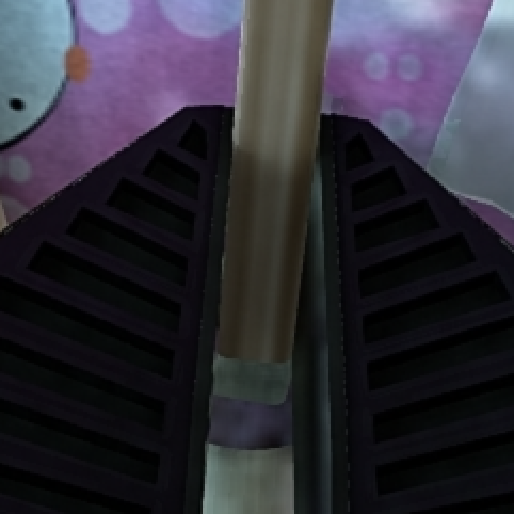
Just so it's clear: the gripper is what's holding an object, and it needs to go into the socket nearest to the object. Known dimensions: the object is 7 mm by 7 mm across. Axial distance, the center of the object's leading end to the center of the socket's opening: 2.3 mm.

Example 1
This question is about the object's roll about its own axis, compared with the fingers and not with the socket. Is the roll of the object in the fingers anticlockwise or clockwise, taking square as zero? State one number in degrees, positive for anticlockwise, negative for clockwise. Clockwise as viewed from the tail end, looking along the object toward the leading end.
-4
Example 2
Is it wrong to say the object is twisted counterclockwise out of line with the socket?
No
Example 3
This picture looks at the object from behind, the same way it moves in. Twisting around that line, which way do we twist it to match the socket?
Clockwise.
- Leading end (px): [254, 350]
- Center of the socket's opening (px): [248, 368]
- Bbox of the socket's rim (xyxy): [196, 332, 298, 407]
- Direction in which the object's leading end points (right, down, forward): [-0.13, 0.81, 0.57]
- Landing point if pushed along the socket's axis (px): [252, 368]
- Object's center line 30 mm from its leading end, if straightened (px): [282, 85]
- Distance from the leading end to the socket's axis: 0.4 mm
